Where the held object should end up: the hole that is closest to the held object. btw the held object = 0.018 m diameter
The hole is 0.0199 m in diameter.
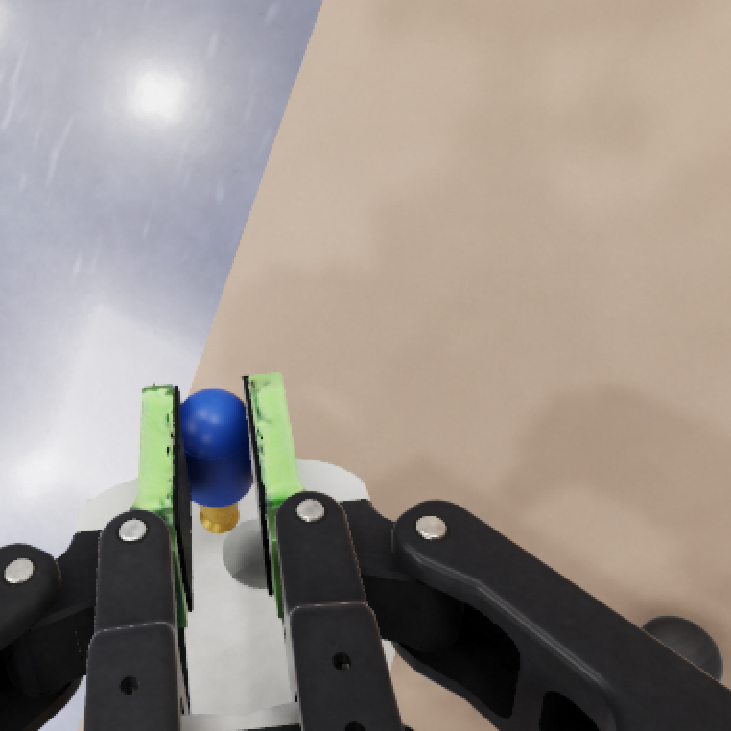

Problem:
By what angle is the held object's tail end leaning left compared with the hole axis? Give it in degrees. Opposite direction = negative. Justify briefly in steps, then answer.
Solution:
Leading end at [219, 519]
30 mm back along its center line: [214, 442]
If it were straight, that would be at [215, 443]
The difference has a component of 1.1 px left
At about 4.42 px/mm, that's 1.1 / 4.42 = 0.2 mm
Its tail end leans asin(0.2 / 30) = 0° that way
So: 0
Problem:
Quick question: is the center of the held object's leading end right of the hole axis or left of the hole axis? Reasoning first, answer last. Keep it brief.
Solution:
Leading end at [219, 519], hole at [260, 552]
Gap along the axis ≈ 12.9 mm
Pushed straight in, it lands at [221, 548]
Its miss has a component of 39.0 px left
Scale that way ≈ 3.83 px/mm
Offset = 39.0 / 3.83 = 10.2 mm
So: Left
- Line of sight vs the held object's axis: 34 degrees
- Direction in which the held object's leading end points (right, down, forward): [0.05, 0.79, 0.61]
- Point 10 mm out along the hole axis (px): [260, 530]
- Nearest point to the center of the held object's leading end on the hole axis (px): [260, 523]
